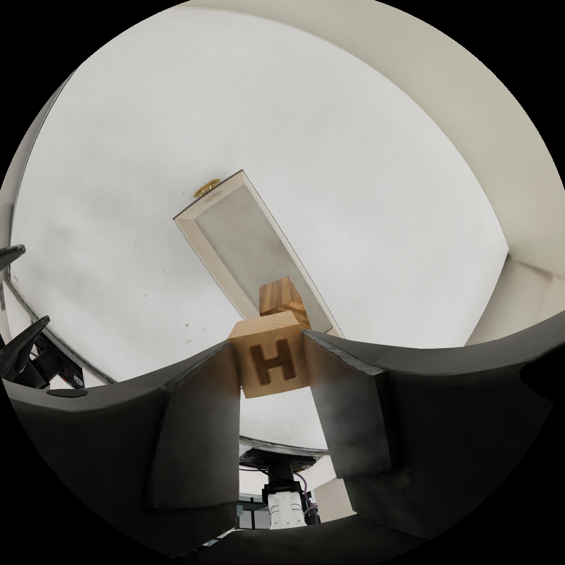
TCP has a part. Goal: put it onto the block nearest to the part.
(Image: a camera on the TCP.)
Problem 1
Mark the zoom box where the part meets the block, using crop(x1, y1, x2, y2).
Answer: crop(160, 200, 340, 380)
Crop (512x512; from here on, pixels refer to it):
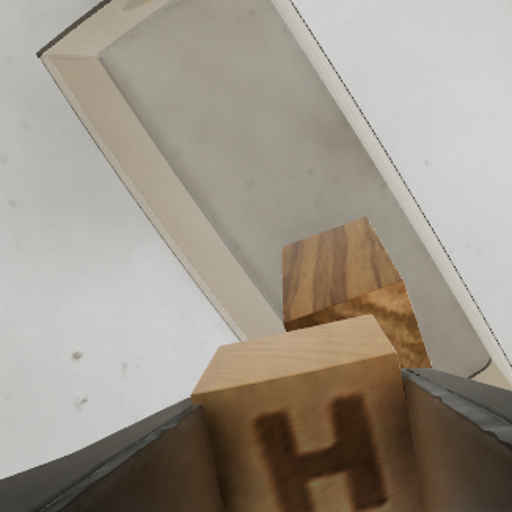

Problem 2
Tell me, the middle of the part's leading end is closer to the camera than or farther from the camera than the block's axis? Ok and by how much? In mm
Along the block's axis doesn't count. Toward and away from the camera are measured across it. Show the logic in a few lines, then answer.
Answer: Leading end at (311, 402), block at (363, 354)
Gap along the axis ≈ 25.5 mm
Pushed straight on, it lands at (305, 343)
Its miss has a component of 22.2 px closer to the camera
Scale that way ≈ 3.78 px/mm
Offset = 22.2 / 3.78 = 5.9 mm
Final answer: Closer, 5.9 mm

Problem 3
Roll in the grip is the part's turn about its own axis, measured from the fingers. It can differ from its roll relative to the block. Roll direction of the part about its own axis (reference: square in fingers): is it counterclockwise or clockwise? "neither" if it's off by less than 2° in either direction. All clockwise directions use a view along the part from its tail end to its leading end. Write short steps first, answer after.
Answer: Across its leading end, its midline runs from (237, 417) to (387, 386)
Square in the fingers, that would run from (235, 410) to (388, 393)
So it's rolled about 6° counterclockwise
Final answer: Counterclockwise

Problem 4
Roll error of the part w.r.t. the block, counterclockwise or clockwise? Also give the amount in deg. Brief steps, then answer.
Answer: Across its leading end, its midline runs from (237, 417) to (387, 386)
Matched to the block, that would run from (240, 427) to (384, 375)
So it's rolled about 8° clockwise
Final answer: Clockwise, 8°

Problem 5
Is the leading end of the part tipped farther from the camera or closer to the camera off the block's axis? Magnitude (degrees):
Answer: Farther, 14°

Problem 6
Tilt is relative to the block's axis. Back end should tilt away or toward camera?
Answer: away

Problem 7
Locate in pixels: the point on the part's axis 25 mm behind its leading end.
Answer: (315, 456)

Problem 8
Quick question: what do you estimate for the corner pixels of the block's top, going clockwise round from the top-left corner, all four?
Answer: (281, 323), (404, 278), (438, 382), (325, 422)

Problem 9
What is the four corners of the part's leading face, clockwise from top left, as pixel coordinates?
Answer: (217, 345), (372, 312), (401, 453), (256, 483)

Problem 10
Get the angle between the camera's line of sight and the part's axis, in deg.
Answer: 19°

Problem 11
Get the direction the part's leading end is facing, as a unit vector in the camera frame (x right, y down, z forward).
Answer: [-0.08, -0.05, 1.00]

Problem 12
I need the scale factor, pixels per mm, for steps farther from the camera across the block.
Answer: 3.7

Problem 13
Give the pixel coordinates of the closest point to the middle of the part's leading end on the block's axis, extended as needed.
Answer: (380, 414)

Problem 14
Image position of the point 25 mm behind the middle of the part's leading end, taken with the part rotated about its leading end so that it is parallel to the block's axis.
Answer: (321, 487)
